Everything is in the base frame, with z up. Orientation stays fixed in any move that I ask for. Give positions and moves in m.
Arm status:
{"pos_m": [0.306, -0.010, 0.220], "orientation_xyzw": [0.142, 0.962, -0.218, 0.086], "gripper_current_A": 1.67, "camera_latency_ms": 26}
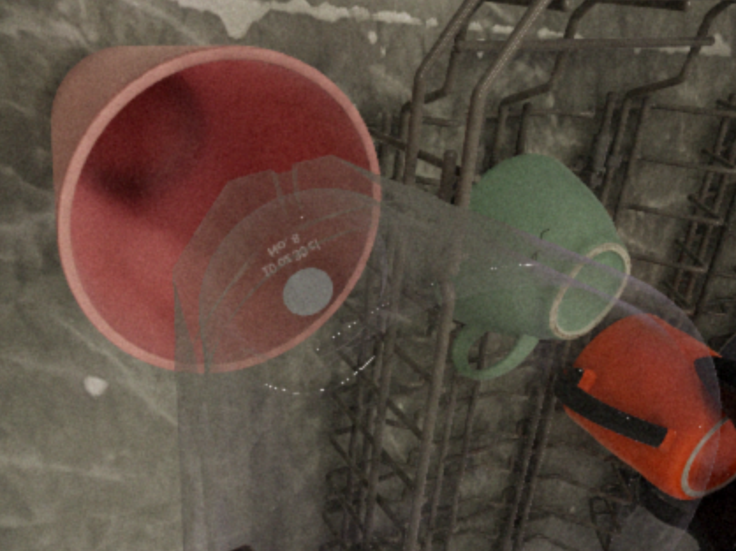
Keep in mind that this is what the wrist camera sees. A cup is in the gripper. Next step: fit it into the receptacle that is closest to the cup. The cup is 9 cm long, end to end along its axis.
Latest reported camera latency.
26 ms
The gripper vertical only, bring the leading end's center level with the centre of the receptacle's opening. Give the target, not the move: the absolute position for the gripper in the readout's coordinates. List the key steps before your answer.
Now at [0.306, -0.010, 0.220]
Move by [0.000, 0.000, -0.015]
x: 0.306 + 0.000 = 0.306
y: -0.010 + 0.000 = -0.010
z: 0.220 - 0.015 = 0.205
Final answer: [0.306, -0.010, 0.205]
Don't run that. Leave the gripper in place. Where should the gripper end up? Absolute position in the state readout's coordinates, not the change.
[0.306, -0.010, 0.220]
